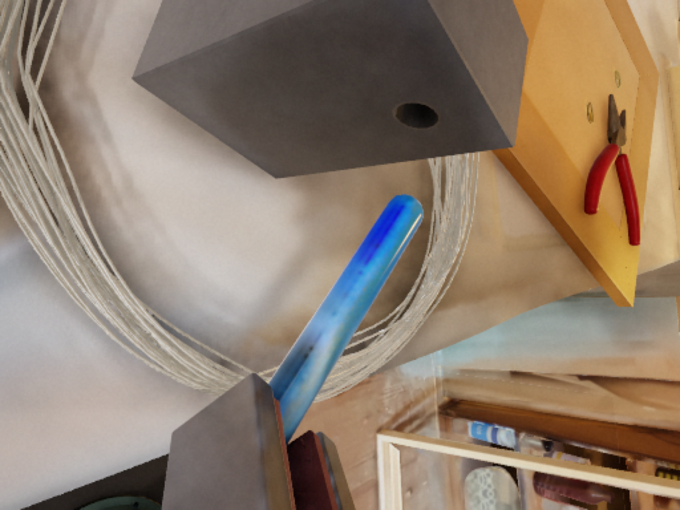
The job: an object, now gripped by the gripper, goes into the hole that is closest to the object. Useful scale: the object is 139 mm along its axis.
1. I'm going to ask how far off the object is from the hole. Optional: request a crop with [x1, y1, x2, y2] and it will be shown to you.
[310, 70, 580, 340]
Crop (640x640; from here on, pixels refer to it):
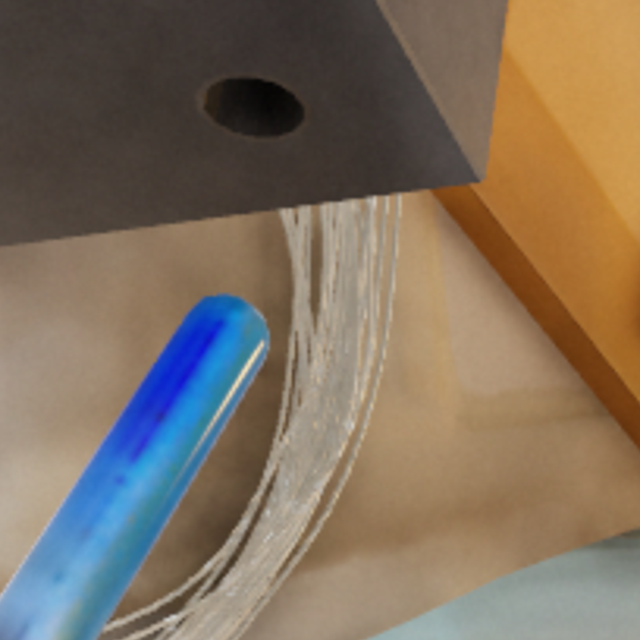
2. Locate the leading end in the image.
x=239, y=316
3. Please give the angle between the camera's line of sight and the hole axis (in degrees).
56.6
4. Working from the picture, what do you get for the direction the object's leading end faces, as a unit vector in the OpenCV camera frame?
[0.50, -0.73, 0.47]
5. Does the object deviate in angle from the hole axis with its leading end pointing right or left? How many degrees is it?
17.6° right
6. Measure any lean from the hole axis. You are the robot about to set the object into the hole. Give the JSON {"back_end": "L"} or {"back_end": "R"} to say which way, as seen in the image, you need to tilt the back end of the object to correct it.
{"back_end": "R"}
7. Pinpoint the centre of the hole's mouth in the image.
x=253, y=108
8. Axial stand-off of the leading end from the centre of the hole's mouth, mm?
25.0 mm
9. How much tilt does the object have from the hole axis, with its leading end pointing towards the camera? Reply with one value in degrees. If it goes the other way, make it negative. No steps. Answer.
-16.3
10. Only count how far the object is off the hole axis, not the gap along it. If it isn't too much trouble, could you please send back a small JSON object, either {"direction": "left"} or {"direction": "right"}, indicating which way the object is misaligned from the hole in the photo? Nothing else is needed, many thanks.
{"direction": "right"}
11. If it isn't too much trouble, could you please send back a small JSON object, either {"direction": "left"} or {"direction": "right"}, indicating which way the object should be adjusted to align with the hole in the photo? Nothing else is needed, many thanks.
{"direction": "left"}
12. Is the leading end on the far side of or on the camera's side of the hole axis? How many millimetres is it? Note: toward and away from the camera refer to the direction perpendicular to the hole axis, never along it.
1.6 mm to the camera's side
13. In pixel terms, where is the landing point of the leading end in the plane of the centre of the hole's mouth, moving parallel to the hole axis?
x=278, y=103
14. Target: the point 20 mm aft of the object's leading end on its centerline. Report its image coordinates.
x=146, y=461
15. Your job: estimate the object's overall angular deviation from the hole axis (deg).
23.8
